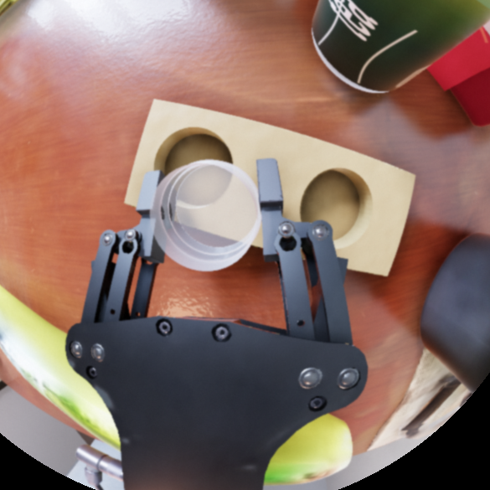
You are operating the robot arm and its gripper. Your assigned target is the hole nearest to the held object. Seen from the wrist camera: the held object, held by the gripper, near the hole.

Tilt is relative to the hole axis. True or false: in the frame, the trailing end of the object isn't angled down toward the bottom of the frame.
False
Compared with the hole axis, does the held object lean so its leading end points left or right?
Right
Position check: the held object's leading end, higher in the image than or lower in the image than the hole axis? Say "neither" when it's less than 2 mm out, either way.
Lower
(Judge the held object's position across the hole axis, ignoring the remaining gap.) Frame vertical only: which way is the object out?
Toward the bottom
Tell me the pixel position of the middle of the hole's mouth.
(191, 167)
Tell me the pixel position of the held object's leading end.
(215, 206)
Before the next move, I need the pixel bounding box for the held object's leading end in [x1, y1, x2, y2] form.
[175, 163, 259, 247]
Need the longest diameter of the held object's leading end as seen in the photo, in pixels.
85 px
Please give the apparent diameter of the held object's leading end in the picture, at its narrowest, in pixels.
82 px
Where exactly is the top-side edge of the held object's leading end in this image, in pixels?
(215, 163)
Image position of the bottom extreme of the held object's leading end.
(216, 247)
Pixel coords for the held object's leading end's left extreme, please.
(175, 205)
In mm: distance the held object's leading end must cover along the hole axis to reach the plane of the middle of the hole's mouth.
Can't tell exactly when looking along the axis: about 7 to 18 mm. A side view would settle it.
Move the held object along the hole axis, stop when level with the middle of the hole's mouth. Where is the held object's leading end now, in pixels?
(219, 204)
